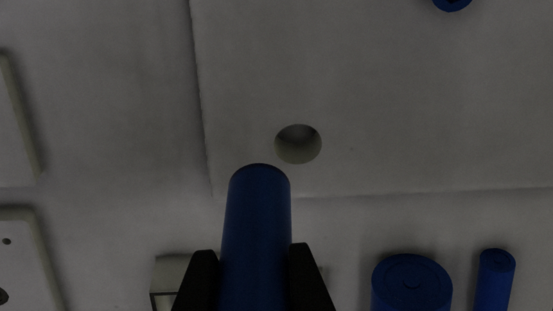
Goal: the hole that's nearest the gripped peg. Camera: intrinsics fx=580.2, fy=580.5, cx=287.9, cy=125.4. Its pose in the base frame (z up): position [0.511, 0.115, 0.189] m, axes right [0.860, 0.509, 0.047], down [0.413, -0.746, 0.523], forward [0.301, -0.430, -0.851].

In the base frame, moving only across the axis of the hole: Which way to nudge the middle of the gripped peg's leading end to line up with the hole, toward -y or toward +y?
-y
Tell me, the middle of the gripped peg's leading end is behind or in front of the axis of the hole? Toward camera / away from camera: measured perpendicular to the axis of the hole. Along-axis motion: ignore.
In front
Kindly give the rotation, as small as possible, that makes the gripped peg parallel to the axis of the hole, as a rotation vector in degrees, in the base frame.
[-1, 2, 0]
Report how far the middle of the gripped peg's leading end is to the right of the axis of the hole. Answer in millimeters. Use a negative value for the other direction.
-12
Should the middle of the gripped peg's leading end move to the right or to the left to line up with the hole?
Right
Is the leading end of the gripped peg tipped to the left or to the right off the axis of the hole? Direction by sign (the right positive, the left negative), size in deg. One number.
2
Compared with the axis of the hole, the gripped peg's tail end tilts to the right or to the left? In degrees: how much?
Left, 2 degrees
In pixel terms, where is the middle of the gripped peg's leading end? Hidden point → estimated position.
(259, 187)
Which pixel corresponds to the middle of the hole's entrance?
(297, 144)
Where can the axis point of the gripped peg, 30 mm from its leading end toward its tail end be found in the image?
(255, 272)
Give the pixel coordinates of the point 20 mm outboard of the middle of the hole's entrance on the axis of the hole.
(301, 179)
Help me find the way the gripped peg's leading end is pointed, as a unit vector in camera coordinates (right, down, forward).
[-0.01, -0.52, 0.86]
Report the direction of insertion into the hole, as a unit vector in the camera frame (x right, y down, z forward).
[-0.05, -0.52, 0.85]
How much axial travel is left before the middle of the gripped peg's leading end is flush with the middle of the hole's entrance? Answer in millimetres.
50 mm
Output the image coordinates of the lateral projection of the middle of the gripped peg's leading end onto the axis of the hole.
(308, 243)
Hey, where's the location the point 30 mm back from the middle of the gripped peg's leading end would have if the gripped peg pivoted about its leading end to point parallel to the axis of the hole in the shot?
(260, 273)
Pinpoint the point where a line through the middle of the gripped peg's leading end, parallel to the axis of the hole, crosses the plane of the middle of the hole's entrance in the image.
(258, 95)
